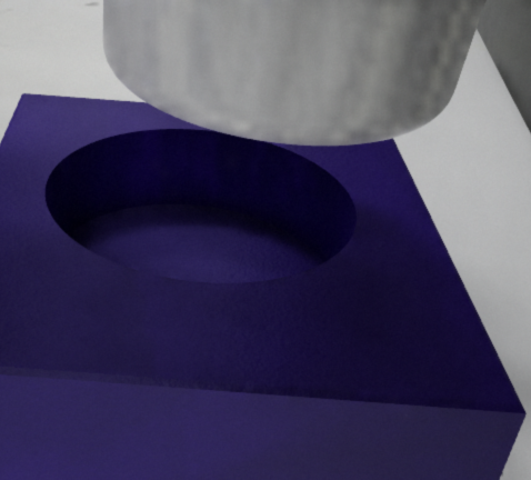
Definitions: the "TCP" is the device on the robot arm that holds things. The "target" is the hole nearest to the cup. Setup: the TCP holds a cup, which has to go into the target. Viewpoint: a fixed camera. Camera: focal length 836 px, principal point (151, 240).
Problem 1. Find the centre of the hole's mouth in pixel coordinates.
(200, 194)
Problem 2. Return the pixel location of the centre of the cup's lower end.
(272, 79)
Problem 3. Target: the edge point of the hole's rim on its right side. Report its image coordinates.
(356, 213)
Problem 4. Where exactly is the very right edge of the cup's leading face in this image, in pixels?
(435, 101)
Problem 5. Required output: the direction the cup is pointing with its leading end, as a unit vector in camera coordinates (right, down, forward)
[-0.09, 0.84, 0.54]
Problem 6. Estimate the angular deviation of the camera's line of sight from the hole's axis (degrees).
61°
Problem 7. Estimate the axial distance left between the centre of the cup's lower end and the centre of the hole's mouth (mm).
30.0 mm
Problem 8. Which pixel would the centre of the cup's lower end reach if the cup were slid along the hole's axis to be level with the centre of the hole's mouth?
(251, 218)
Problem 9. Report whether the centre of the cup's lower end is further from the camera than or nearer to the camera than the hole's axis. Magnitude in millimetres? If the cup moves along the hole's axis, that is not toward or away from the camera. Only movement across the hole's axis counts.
Nearer, 7.6 mm
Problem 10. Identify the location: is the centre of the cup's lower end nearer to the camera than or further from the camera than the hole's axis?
Nearer
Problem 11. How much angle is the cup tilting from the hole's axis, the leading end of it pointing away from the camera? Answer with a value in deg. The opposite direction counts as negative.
0
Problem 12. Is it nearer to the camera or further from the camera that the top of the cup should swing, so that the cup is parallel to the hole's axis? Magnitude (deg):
0°
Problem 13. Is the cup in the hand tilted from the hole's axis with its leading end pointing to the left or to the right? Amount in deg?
Left, 1°
